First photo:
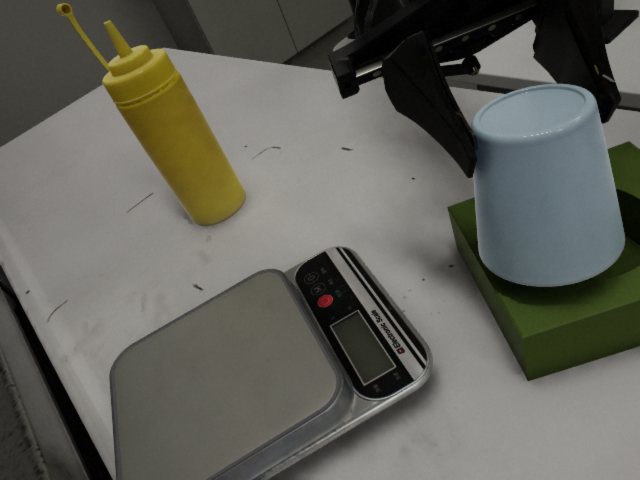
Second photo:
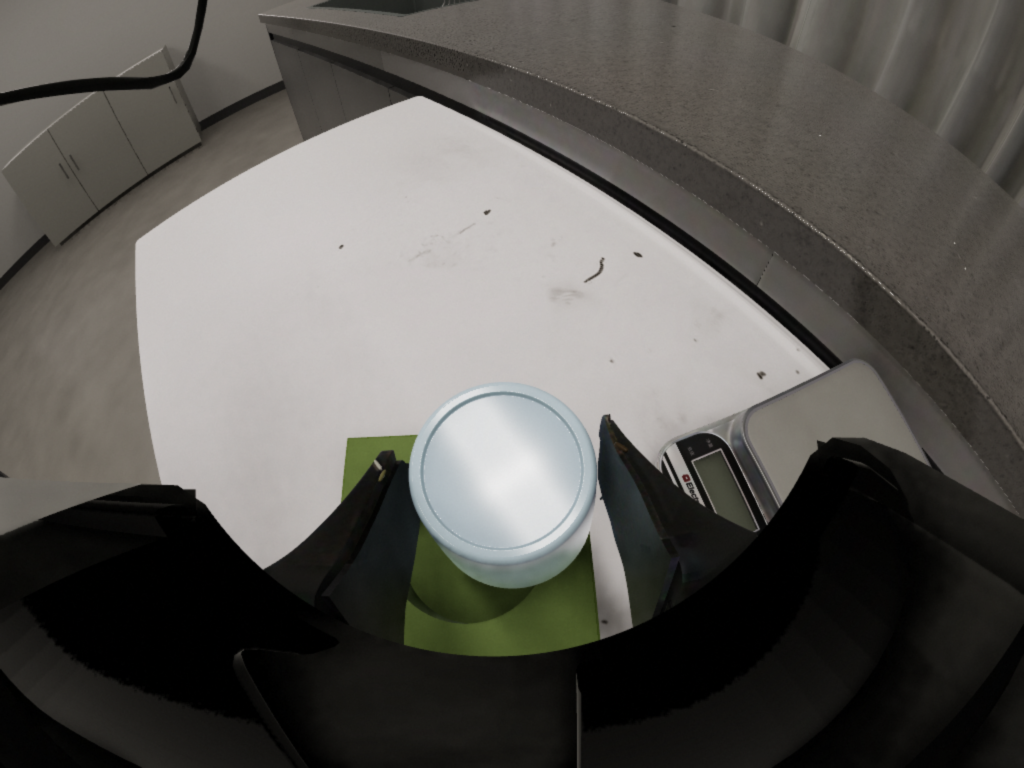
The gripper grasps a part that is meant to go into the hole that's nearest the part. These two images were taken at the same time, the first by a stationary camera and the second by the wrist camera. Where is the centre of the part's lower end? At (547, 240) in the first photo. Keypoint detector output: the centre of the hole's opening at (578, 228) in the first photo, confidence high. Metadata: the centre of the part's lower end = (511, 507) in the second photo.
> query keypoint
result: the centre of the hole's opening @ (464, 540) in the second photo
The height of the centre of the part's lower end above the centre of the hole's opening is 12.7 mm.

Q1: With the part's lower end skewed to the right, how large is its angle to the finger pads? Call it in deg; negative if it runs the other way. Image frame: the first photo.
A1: 1

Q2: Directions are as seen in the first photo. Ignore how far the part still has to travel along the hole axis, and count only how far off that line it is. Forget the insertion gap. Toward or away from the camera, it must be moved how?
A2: Away from the camera

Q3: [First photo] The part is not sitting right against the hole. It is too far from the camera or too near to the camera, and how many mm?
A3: Too near to the camera, by 22 mm.

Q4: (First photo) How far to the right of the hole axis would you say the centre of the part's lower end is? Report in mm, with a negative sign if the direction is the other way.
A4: -17

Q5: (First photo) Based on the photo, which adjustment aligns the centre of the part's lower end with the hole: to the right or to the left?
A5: right
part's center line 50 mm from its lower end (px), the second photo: (506, 487)

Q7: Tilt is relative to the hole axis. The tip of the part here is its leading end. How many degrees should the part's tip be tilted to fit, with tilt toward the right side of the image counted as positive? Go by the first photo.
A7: -3°

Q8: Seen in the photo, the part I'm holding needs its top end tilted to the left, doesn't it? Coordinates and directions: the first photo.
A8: No
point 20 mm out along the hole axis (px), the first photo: (578, 203)
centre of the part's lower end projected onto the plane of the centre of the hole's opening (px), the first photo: (548, 256)
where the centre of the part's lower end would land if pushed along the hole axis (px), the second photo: (512, 513)
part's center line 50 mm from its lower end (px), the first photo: (537, 164)

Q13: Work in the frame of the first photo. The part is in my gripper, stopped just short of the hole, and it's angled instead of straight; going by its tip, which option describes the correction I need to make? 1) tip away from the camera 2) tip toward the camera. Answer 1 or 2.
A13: 1

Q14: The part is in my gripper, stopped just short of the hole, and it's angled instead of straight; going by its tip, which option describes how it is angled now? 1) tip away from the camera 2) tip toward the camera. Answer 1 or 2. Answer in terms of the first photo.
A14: 2
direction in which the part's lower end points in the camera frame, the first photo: [0.34, 0.77, 0.53]

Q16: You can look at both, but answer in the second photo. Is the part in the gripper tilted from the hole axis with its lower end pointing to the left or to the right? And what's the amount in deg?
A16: 0°
